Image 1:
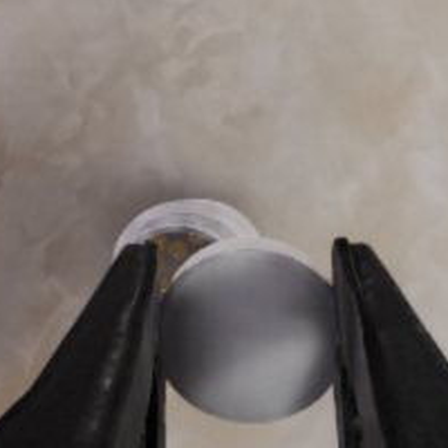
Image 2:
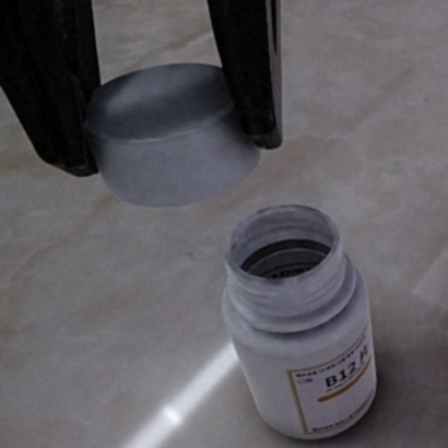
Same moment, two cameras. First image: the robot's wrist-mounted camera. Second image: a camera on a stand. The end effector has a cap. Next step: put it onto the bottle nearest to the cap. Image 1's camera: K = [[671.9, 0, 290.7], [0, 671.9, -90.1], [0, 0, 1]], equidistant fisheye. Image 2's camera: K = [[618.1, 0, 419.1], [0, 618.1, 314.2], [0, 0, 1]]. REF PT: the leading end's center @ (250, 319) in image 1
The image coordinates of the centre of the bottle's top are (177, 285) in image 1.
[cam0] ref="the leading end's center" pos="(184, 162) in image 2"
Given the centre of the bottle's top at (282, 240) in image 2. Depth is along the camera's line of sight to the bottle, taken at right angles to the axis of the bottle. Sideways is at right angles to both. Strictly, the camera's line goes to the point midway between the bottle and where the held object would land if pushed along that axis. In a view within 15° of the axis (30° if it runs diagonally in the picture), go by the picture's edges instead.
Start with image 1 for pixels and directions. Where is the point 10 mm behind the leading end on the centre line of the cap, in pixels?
(250, 335)
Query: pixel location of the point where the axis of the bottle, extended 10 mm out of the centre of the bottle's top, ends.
(170, 293)
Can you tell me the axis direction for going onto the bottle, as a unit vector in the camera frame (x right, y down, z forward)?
[-0.04, 0.41, 0.91]
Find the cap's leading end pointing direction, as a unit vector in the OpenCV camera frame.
[-0.06, 0.34, 0.94]
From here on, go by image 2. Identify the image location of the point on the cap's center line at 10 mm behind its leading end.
(167, 112)
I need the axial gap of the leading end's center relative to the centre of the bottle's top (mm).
21 mm
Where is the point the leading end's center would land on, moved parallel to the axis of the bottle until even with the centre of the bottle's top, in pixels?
(213, 243)
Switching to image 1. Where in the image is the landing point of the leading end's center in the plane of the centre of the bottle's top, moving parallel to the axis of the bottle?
(252, 300)
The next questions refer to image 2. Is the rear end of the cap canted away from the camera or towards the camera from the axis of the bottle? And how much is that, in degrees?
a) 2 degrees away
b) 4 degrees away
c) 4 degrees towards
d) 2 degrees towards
b
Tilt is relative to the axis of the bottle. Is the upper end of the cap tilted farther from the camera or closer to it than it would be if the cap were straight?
farther
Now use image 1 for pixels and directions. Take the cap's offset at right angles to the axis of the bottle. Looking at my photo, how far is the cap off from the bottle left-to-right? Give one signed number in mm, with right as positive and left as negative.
+14 mm
